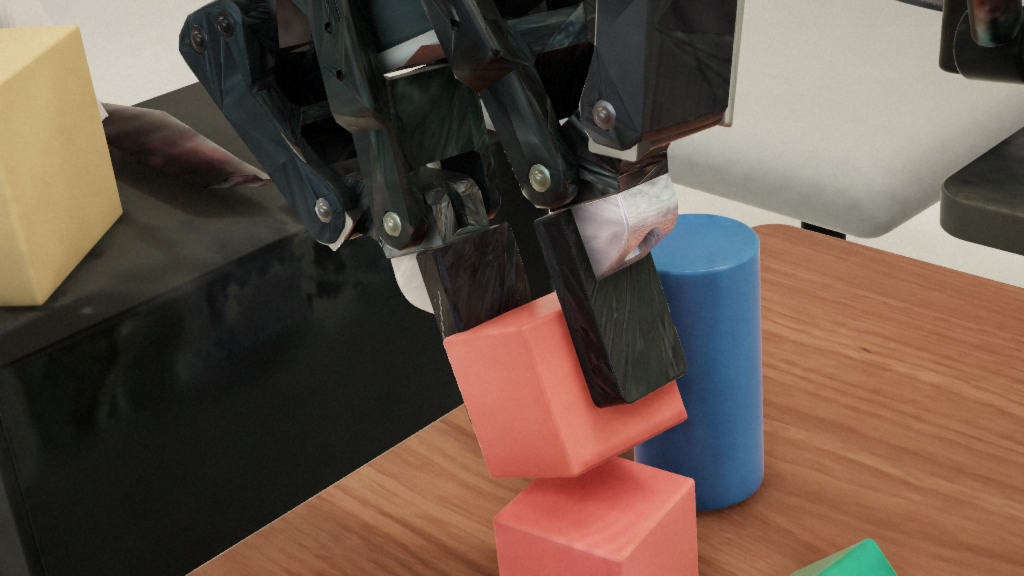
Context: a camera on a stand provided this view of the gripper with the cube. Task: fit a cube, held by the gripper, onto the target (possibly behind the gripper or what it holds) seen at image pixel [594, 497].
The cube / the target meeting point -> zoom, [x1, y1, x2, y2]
[490, 206, 860, 576]
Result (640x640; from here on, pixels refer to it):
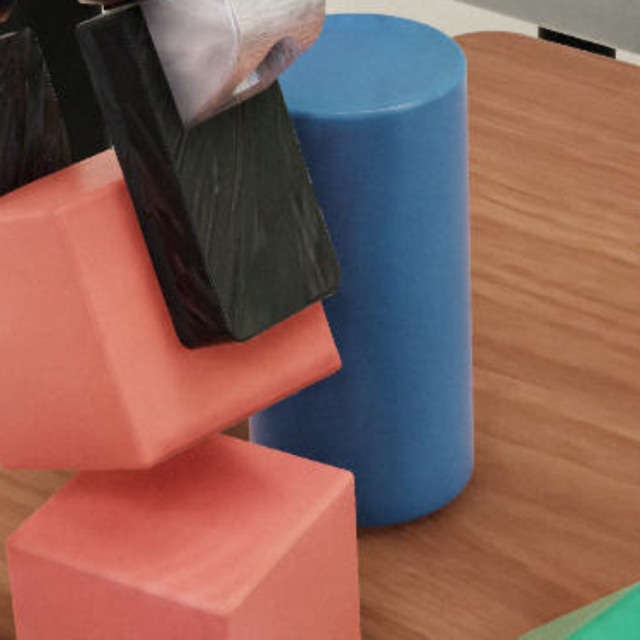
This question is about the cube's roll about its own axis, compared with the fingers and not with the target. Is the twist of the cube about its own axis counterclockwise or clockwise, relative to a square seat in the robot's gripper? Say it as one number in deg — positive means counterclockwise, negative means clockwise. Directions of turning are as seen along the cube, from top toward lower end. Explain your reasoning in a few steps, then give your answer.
Across its lower end, its midline runs from (69,472) to (266,372)
Square in the fingers, that would run from (87,471) to (247,374)
So it's rolled about 12° clockwise
Answer: -12
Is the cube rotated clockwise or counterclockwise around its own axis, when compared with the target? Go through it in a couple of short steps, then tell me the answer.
Across its lower end, its midline runs from (69,472) to (266,372)
Matched to the target, that would run from (93,470) to (241,375)
So it's rolled about 16° clockwise
Answer: clockwise
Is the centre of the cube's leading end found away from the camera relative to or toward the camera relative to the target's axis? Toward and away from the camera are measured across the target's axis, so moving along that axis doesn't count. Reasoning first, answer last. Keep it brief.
Lower end at (170,421), target at (180,504)
Gap along the axis ≈ 10.0 mm
Pushed straight on, it lands at (176,494)
Its miss has a component of 10.0 px away from the camera
Scale that way ≈ 5.16 px/mm
Offset = 10.0 / 5.16 = 1.9 mm
Answer: away
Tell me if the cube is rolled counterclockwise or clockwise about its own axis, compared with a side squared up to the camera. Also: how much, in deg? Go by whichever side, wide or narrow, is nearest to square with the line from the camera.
counterclockwise, 34°
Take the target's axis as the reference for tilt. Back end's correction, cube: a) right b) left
a
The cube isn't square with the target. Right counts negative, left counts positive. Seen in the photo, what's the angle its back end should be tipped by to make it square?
-14°
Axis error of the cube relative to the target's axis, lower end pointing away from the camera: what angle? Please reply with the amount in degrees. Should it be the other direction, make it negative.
-21
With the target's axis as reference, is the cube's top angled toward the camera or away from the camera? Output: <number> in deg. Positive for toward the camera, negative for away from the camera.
-21
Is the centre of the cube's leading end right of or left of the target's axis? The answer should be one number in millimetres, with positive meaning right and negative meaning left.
-0.4
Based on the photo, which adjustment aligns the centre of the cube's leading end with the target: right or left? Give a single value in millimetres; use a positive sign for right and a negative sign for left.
0.4
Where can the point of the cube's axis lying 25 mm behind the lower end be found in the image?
(99,211)
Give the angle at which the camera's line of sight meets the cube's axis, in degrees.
78°
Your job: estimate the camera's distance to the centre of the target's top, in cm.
28.8 cm
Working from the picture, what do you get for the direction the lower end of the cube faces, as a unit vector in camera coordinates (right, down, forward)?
[0.32, 0.94, 0.09]
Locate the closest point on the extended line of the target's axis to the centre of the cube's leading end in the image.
(174,430)
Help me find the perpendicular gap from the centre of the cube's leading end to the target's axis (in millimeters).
2.0 mm
